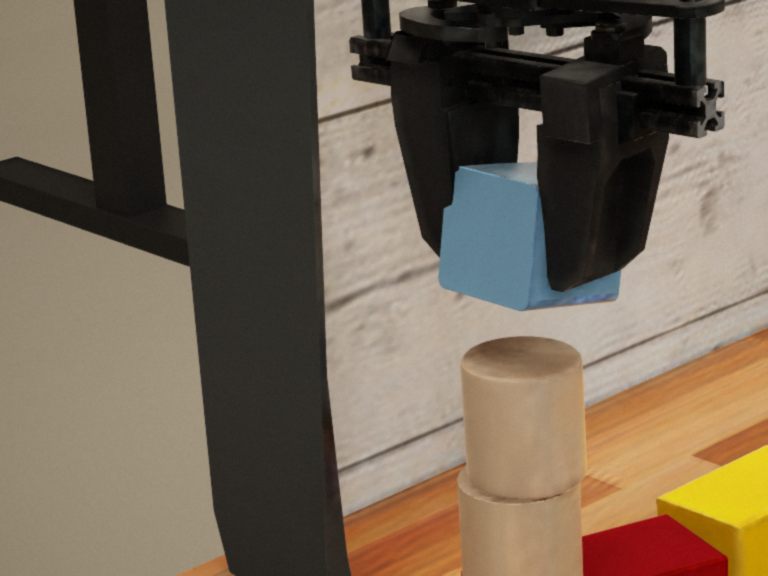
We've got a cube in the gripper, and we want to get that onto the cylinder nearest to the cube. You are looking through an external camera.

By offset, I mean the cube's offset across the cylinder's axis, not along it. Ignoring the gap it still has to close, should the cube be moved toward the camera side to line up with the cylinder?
No
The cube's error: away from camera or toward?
Toward the camera.
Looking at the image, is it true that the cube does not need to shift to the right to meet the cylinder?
Yes
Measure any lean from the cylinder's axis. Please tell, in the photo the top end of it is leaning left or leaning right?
right
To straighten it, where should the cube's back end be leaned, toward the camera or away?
It should be leaned toward the camera.
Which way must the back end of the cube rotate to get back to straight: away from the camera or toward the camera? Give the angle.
Toward the camera, 9°
